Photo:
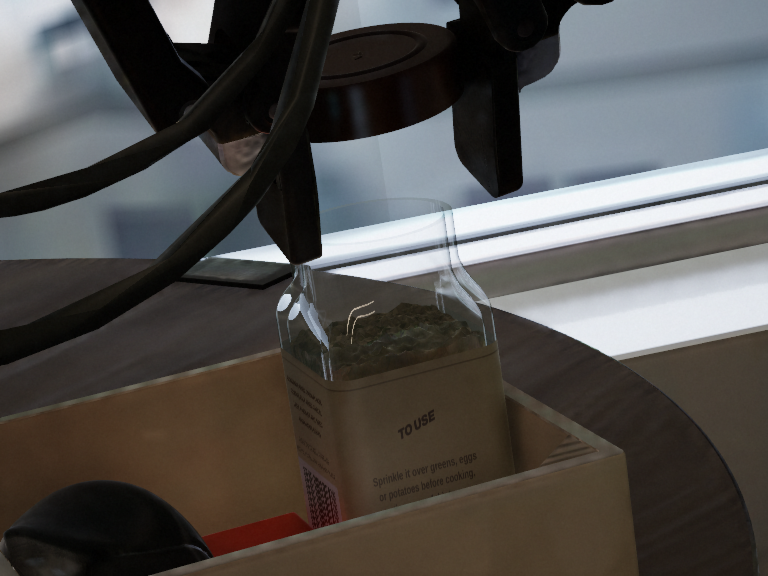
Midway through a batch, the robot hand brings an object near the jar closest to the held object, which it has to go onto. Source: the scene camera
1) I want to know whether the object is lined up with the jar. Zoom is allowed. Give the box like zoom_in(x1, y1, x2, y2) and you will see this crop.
zoom_in(230, 0, 540, 310)
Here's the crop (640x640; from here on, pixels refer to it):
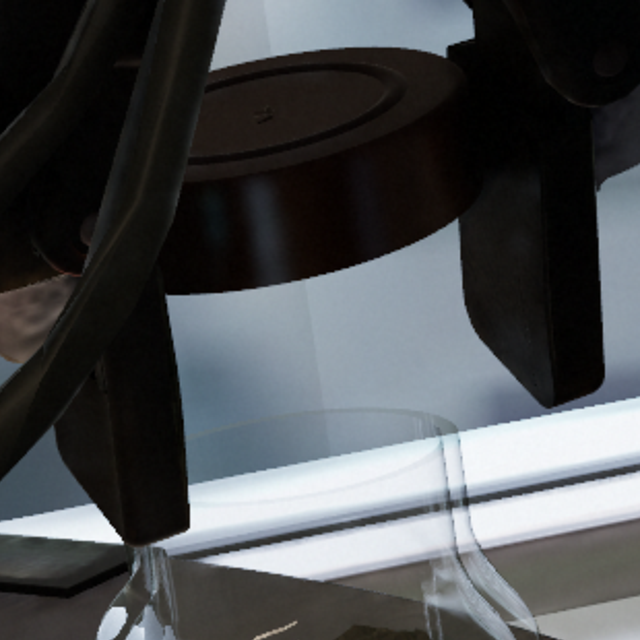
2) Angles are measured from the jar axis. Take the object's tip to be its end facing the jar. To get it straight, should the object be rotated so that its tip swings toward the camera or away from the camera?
Toward the camera
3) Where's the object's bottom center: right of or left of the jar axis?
right
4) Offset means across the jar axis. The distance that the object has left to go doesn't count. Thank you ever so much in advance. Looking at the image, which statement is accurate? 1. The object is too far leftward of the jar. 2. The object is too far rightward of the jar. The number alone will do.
2
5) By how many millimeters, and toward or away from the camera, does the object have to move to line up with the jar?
4.7 mm away from the camera.
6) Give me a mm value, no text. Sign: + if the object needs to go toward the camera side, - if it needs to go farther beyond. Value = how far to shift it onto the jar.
-4.7
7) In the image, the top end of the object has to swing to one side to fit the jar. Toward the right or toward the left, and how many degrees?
Toward the right, 4°
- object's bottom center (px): [283, 220]
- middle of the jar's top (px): [286, 456]
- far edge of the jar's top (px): [280, 414]
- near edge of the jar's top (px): [292, 501]
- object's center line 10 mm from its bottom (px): [265, 133]
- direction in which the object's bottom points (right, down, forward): [0.20, 0.91, 0.36]
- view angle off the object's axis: 73°
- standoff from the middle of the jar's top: 0.0272 m
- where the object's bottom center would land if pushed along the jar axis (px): [319, 462]
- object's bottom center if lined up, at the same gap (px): [250, 216]
